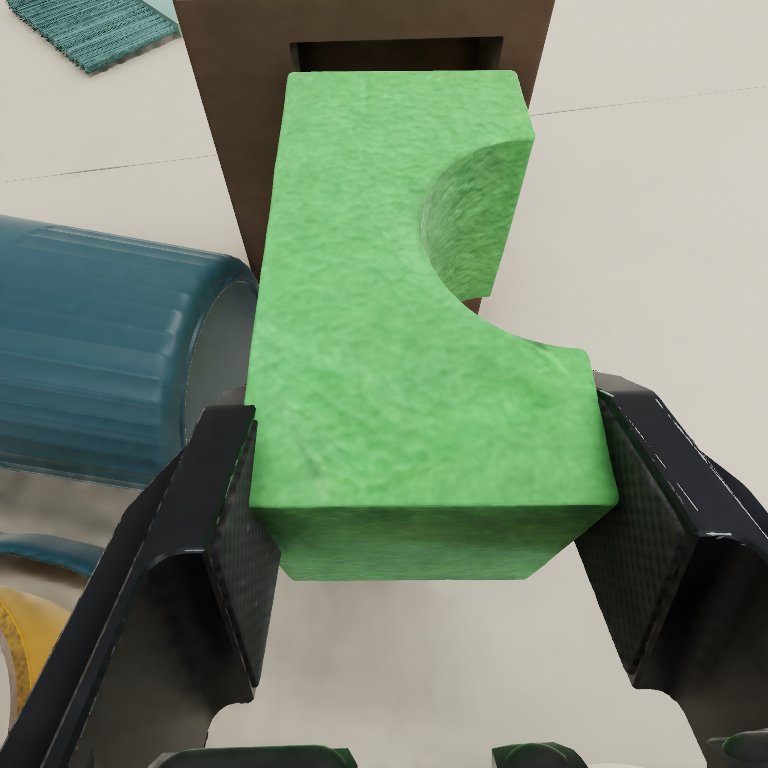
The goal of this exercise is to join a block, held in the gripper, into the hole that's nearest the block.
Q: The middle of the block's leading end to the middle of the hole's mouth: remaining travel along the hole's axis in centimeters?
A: 1.83 cm
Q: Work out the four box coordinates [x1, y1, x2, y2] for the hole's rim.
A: [288, 36, 504, 209]
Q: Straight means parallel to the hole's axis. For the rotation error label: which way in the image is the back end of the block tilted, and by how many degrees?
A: Left, 3°
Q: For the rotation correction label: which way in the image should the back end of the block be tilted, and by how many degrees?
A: Right, 3°
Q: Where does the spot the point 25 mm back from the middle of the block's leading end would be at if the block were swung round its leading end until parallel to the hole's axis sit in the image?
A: (408, 233)
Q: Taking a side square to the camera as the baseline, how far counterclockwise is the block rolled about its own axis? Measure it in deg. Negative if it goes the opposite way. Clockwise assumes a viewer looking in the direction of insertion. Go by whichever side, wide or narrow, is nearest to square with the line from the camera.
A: -4
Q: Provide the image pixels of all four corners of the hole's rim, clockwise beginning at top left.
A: (288, 42), (504, 36), (473, 202), (311, 209)
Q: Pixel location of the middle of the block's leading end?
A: (399, 165)
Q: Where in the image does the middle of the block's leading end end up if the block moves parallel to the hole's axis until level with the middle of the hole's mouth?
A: (393, 123)
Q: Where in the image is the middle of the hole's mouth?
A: (394, 134)
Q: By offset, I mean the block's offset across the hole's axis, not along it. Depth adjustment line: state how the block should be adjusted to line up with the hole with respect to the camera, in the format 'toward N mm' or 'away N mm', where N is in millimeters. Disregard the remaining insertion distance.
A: away 3.4 mm
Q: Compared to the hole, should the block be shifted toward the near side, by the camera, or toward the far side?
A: Toward the far side, 3.4 mm.
